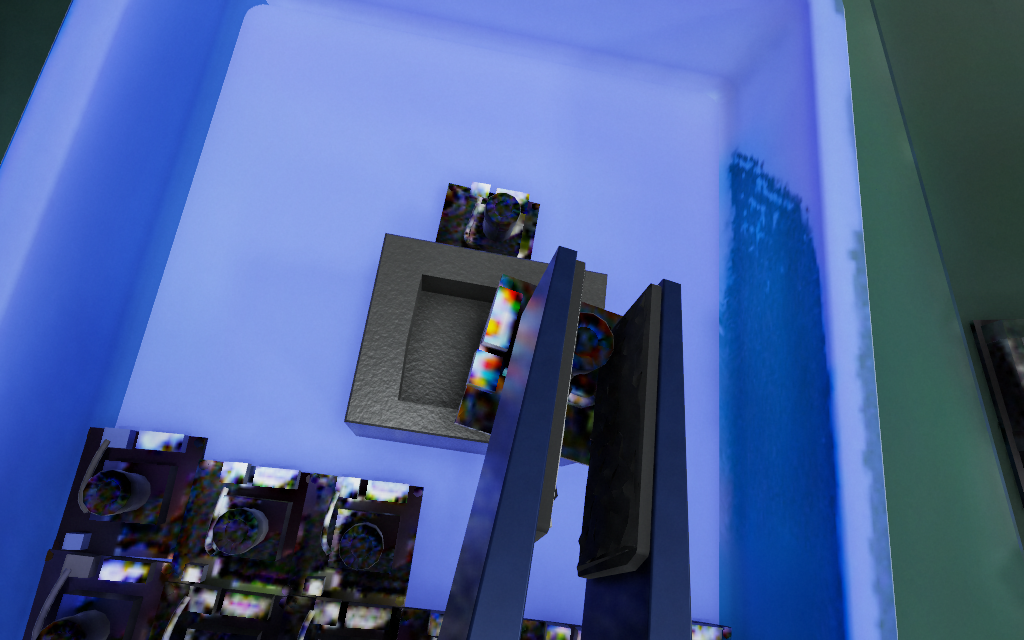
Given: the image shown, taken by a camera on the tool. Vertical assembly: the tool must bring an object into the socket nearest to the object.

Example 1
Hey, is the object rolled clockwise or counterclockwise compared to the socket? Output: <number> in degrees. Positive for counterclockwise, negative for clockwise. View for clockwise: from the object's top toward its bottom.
-8.5
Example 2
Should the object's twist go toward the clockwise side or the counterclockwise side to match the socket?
counterclockwise
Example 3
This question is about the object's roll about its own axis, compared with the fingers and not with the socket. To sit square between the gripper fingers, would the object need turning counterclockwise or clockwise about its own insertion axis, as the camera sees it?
Counterclockwise
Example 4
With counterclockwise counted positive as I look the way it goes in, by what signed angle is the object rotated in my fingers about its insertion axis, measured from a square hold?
-2.6°
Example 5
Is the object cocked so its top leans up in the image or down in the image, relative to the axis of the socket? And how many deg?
3.7° down
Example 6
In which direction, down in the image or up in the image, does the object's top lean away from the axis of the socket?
down
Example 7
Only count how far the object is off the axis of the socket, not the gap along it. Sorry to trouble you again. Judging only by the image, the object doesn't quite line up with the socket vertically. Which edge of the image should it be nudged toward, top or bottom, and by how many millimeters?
Top, 16 mm
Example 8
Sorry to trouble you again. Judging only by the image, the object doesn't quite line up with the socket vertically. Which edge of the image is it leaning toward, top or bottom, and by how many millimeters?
Bottom, 16 mm
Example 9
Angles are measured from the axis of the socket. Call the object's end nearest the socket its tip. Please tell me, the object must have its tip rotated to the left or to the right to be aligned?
To the right.
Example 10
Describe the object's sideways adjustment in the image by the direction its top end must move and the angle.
Left, 2.2°
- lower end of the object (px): (551, 372)
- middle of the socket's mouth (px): (474, 345)
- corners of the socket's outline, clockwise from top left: (419, 273), (546, 296), (531, 421), (395, 399)
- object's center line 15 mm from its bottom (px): (568, 362)
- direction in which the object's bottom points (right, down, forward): [-0.19, 0.23, 0.95]
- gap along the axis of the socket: 37 mm
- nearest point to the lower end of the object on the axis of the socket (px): (488, 308)
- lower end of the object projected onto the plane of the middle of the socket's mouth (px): (524, 397)
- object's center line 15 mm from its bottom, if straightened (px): (566, 358)
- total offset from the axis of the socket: 22 mm
